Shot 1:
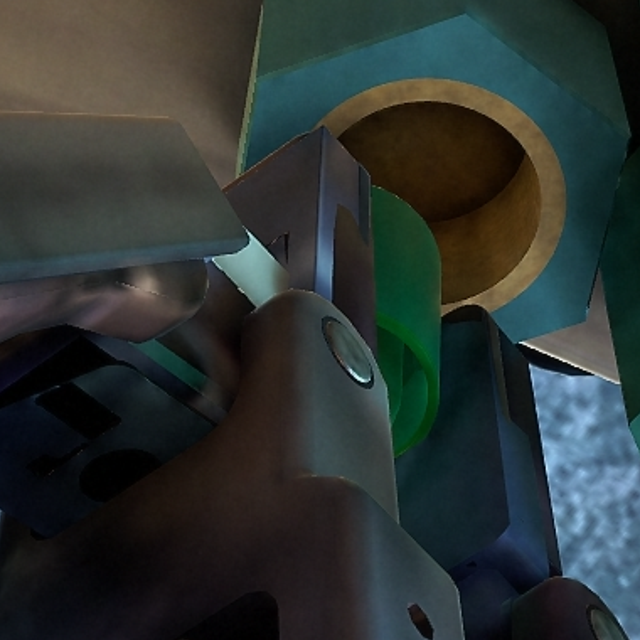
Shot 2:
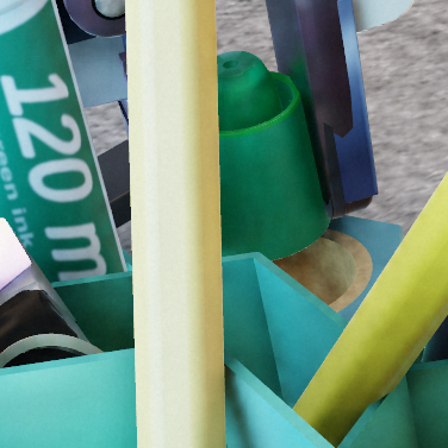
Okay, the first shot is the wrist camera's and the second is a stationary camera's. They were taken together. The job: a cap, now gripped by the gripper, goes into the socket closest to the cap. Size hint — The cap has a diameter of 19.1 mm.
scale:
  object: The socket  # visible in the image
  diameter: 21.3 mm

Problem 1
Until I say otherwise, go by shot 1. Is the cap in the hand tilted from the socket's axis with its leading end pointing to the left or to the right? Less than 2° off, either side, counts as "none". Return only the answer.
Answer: none

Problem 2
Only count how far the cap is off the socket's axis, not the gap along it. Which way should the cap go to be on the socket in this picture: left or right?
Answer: right

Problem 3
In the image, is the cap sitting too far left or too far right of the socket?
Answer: Left

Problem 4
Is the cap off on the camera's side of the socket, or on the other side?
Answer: the other side
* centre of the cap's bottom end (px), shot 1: [336, 270]
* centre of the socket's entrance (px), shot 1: [425, 206]
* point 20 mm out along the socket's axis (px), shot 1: [431, 319]
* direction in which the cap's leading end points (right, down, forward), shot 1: [-0.04, -0.43, 0.90]
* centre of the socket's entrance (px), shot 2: [280, 277]
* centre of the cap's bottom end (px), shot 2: [265, 225]
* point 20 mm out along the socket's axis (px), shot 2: [255, 156]
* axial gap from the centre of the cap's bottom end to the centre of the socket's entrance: 3 mm
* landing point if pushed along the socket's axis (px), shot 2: [269, 242]
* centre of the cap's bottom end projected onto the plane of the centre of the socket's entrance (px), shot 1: [336, 254]

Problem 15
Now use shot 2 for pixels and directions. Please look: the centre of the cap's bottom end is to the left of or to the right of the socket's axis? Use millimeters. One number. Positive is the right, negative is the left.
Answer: -1
